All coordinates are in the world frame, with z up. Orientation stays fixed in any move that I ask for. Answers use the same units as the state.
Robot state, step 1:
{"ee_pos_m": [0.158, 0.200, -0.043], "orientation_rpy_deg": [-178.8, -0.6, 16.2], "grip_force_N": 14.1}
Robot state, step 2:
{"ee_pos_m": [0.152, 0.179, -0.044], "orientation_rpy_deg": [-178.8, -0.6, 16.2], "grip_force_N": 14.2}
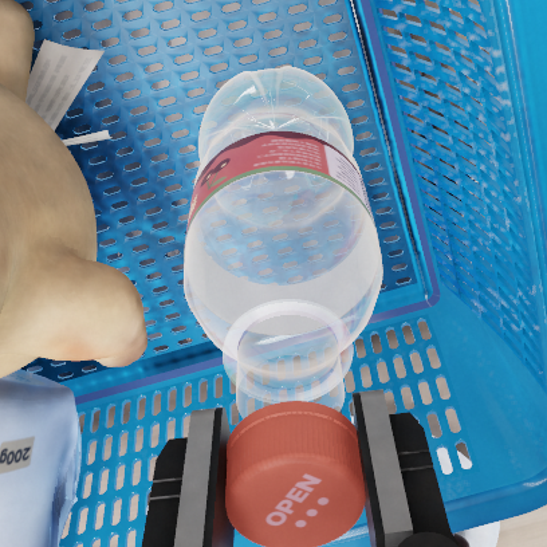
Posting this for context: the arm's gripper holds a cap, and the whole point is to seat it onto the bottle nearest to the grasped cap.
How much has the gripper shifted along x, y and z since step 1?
[-0.006, -0.021, -0.001]
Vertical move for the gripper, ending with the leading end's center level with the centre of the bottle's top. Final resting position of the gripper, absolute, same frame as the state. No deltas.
[0.152, 0.179, -0.071]
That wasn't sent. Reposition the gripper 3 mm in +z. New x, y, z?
[0.152, 0.179, -0.041]
